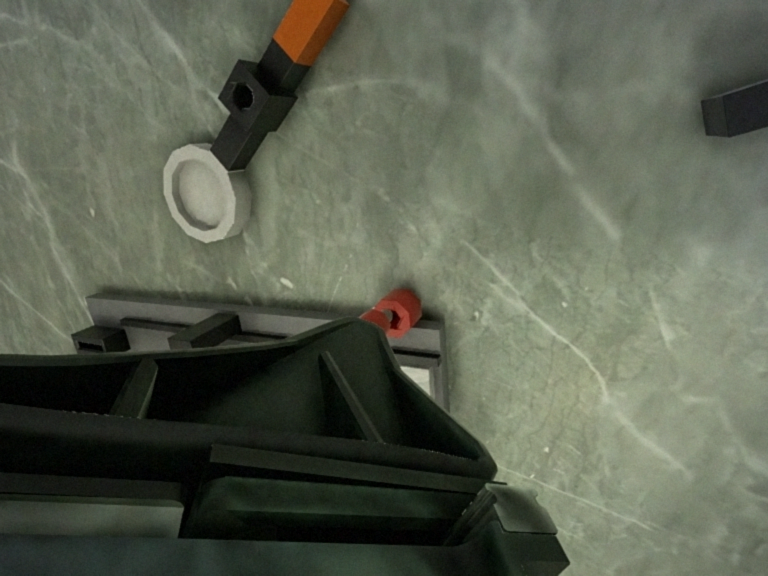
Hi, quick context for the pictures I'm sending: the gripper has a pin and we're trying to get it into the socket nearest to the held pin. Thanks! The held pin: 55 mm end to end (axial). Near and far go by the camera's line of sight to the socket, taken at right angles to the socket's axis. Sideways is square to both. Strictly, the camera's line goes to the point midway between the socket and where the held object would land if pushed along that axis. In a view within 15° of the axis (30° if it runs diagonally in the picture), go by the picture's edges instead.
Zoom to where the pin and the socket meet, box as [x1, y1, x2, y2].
[350, 260, 450, 360]
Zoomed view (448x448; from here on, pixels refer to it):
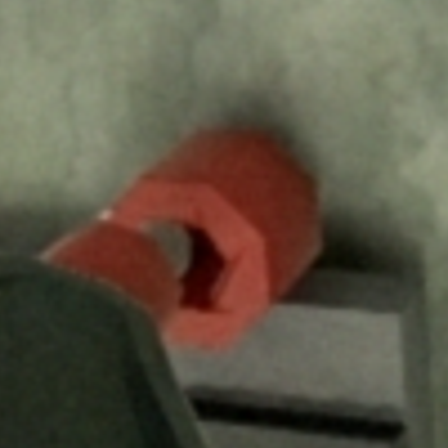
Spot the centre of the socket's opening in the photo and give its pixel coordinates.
(182, 264)
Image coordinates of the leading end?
(172, 240)
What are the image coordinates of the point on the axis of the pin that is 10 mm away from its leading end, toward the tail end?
(130, 275)
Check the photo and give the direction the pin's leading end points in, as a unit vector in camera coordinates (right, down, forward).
[0.39, -0.26, 0.88]
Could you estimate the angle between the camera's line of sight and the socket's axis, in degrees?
34°
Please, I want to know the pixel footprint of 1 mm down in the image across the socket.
10.2
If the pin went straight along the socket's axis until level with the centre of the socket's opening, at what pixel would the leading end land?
(194, 219)
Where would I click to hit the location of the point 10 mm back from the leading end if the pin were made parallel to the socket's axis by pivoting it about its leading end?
(128, 282)
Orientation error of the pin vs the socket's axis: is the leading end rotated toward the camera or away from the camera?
Away
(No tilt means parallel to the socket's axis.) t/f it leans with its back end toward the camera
true
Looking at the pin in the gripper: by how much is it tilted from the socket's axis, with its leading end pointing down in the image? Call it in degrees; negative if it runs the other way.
+1
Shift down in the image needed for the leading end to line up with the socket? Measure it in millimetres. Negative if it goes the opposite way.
+2.4
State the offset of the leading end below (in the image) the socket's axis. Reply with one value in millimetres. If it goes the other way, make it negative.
-2.4
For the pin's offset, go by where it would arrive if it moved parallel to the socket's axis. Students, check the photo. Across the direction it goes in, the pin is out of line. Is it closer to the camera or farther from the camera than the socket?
Closer
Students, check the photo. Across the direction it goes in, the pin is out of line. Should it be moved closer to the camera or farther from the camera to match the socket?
Farther
